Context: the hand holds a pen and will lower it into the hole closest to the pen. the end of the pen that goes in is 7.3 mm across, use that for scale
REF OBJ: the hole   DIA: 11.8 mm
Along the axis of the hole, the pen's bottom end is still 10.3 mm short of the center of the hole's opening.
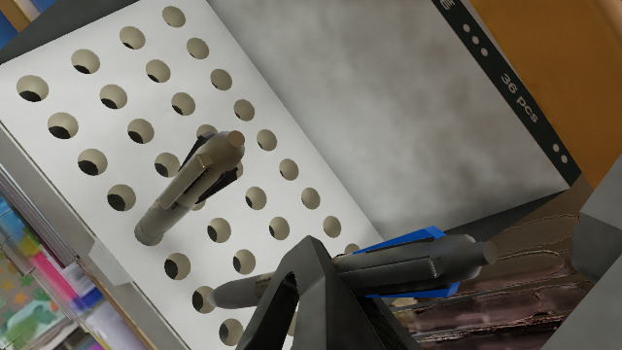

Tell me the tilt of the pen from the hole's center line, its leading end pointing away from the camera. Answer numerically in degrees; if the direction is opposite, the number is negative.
-1
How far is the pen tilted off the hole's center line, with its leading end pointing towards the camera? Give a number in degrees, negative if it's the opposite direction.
1
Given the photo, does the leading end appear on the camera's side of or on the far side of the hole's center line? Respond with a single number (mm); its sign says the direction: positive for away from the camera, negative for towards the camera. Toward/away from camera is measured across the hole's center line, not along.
-2
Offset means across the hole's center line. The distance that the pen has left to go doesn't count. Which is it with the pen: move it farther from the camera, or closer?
Move it farther from the camera, 2 mm.
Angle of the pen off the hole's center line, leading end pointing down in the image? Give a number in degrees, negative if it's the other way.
-1
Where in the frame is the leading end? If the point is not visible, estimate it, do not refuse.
(209, 298)
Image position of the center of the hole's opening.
(205, 299)
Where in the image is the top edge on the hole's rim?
(202, 285)
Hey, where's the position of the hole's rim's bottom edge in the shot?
(207, 313)
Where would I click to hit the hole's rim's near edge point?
(191, 302)
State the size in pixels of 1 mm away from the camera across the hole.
2.2
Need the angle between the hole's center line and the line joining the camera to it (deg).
22
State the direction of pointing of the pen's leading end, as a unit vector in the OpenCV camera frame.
[-0.56, 0.25, 0.79]
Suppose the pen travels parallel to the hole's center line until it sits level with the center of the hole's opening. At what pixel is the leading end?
(200, 300)
